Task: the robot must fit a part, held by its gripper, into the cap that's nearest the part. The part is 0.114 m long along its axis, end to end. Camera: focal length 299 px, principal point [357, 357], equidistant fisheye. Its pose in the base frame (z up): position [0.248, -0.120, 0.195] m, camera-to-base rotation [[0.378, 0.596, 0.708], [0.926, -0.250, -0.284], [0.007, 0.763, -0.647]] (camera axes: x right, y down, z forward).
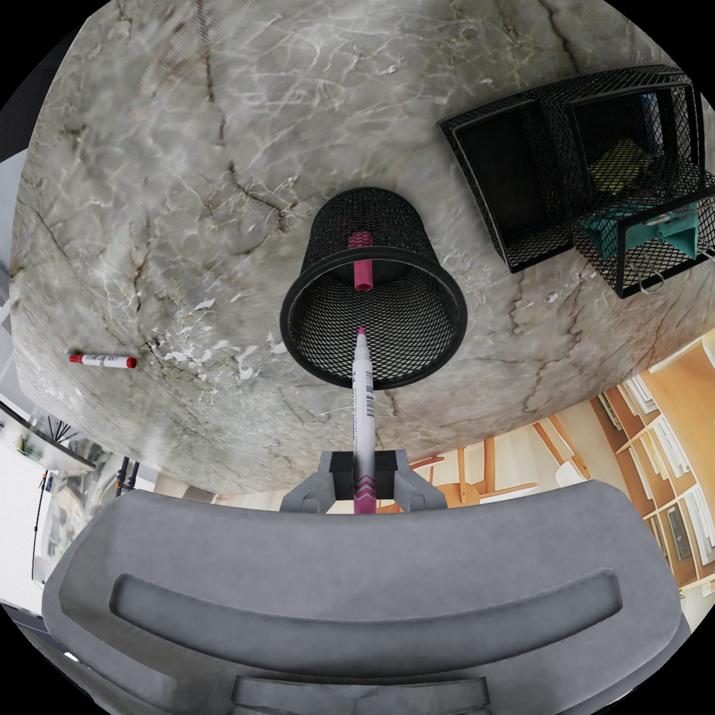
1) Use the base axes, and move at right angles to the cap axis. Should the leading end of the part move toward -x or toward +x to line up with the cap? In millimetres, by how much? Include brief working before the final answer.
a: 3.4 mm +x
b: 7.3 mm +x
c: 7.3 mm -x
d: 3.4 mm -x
Move to the right ≈ 2.3 mm, along [0.34, 0.94, 0.00]
Move further from the camera ≈ -5.1 mm, along [0.82, -0.30, -0.49]
x: 2.3 × 0.34 + -5.1 × 0.82 = -3.4 mm
So: d
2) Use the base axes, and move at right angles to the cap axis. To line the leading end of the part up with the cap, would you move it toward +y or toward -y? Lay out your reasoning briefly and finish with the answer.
Move to the right ≈ 2.3 mm, along [0.34, 0.94, 0.00]
Move further from the camera ≈ -5.1 mm, along [0.82, -0.30, -0.49]
y: 2.3 × 0.94 + -5.1 × -0.3 = 3.7 mm
So: +y
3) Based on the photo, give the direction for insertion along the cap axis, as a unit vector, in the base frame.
[-0.46, 0.16, -0.87]
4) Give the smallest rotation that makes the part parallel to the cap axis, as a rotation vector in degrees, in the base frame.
[6, 16, 0]
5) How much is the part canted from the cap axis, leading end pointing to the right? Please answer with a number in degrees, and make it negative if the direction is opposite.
0
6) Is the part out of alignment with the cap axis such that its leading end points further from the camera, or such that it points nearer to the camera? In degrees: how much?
17 degrees further
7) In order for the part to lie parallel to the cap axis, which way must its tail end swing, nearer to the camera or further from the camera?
further
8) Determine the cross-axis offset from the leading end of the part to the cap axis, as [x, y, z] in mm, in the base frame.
[-3.4, 3.7, 2.5]
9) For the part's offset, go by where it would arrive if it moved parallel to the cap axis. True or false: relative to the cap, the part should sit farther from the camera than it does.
False
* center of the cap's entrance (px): [363, 287]
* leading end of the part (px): [361, 327]
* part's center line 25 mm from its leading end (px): [362, 365]
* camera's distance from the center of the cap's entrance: 17.9 cm
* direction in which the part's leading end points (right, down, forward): [-0.01, -0.88, 0.47]
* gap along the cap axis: 23.3 mm
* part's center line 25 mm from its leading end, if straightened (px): [362, 369]
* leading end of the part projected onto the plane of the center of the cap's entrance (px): [360, 290]
